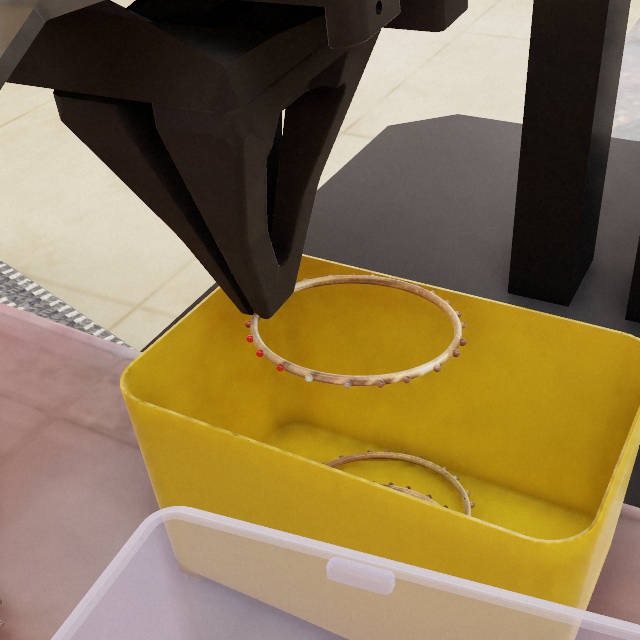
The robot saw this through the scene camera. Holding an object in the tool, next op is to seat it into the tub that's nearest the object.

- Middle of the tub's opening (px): (389, 368)
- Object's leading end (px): (355, 329)
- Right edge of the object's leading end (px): (466, 332)
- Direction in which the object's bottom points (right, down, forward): [0.00, 0.87, 0.49]
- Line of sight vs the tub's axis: 53 degrees
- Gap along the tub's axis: 8.6 mm
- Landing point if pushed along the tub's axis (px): (356, 356)
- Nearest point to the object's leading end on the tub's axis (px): (389, 341)
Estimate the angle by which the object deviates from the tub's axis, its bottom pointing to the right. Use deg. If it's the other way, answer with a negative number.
-2
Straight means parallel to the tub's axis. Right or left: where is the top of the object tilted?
right
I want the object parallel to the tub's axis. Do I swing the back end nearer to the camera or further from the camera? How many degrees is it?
5 degrees nearer
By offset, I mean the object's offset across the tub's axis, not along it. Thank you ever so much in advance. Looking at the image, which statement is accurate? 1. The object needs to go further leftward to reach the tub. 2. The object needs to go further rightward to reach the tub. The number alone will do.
2
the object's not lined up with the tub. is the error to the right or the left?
to the left
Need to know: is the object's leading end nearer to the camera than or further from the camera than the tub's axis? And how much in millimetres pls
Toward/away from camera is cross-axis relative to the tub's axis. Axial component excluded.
5.6 mm further
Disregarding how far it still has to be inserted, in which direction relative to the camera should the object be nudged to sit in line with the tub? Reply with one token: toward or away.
toward
